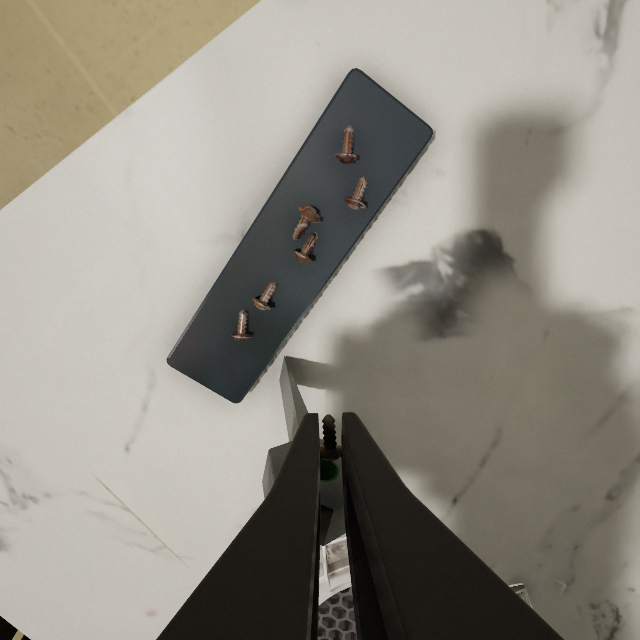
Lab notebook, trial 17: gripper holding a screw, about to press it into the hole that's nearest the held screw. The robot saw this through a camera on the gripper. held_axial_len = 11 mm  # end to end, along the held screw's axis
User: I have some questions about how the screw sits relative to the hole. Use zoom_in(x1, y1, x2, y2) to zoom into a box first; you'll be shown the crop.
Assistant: zoom_in(230, 390, 410, 570)
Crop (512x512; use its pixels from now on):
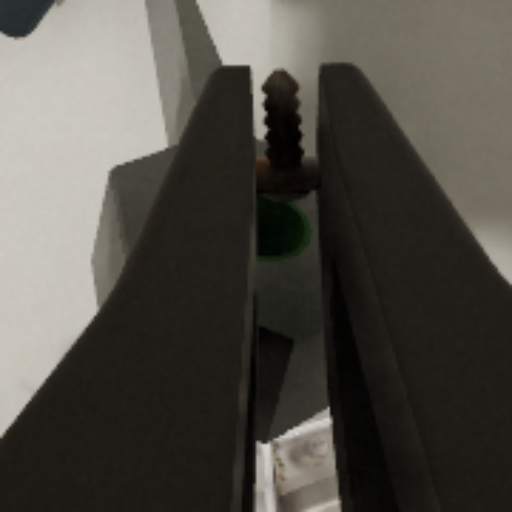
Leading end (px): (286, 192)
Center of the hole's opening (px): (256, 221)
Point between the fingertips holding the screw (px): (284, 118)
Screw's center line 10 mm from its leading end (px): (279, 80)
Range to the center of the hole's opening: 13.0 cm
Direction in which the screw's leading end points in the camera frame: [0.06, 0.98, 0.19]
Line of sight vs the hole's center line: 53°
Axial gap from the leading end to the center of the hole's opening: 10.5 mm
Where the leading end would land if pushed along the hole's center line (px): (260, 292)
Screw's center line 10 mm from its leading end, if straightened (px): (312, 91)
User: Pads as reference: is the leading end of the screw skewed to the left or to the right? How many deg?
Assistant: Right, 2°
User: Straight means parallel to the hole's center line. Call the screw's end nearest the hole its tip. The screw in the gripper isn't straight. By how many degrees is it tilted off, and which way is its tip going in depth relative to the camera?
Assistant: 7°, tip toward the camera
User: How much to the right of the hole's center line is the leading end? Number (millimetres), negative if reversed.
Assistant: 1.9
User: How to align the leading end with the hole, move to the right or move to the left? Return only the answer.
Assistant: Left
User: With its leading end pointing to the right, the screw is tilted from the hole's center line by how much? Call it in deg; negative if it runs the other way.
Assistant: 16
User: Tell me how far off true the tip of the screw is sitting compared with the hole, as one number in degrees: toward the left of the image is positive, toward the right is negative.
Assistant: -16°
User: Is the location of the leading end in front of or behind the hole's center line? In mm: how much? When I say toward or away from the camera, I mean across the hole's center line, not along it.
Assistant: In front, 9.2 mm
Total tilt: 18°
